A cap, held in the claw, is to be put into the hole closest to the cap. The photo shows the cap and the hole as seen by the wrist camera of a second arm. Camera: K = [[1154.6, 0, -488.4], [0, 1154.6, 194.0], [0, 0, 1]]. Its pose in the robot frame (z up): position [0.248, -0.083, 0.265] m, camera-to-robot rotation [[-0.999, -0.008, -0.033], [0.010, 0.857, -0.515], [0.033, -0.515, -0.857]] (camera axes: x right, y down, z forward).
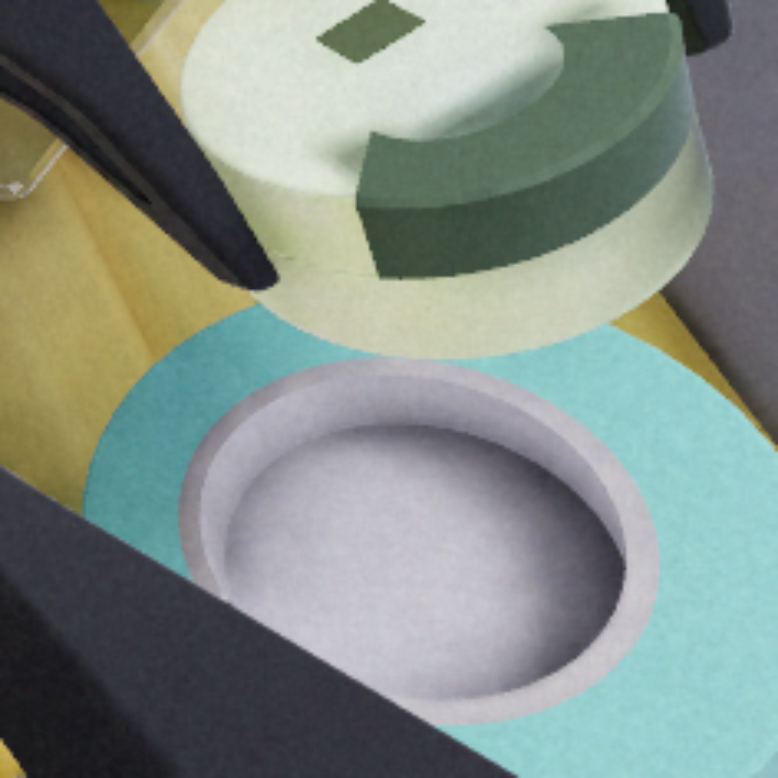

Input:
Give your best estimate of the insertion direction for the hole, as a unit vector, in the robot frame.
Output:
[-0.61, 0.21, -0.76]
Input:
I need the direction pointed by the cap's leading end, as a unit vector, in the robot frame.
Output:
[-0.62, 0.27, -0.74]
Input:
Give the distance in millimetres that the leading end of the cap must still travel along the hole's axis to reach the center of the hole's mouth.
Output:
55.6 mm
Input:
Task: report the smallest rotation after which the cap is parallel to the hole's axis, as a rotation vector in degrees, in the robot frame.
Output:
[-3, -1, 2]
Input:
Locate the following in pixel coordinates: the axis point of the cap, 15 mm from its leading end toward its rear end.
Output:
(415, 121)
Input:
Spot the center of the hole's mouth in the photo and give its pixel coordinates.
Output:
(391, 524)
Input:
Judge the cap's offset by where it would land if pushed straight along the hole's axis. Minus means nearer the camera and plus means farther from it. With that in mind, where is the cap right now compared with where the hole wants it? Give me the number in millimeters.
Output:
+18.7 mm
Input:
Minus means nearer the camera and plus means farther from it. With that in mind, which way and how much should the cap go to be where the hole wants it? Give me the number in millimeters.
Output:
-18.7 mm
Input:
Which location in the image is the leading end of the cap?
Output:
(437, 197)
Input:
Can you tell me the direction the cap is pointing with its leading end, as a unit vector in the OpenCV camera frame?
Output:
[0.59, 0.62, 0.52]
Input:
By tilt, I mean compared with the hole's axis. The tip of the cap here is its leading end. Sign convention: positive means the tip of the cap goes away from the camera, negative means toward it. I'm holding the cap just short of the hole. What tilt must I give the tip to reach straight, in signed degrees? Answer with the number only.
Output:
3
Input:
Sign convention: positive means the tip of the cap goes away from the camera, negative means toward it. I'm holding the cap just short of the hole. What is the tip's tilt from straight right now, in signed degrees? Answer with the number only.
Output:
-3
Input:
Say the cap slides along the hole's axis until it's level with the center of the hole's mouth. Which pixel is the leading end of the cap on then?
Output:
(487, 402)
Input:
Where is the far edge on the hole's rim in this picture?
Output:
(350, 376)
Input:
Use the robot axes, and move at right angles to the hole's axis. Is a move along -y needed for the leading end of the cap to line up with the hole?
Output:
No
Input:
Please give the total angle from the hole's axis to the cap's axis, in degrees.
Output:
4
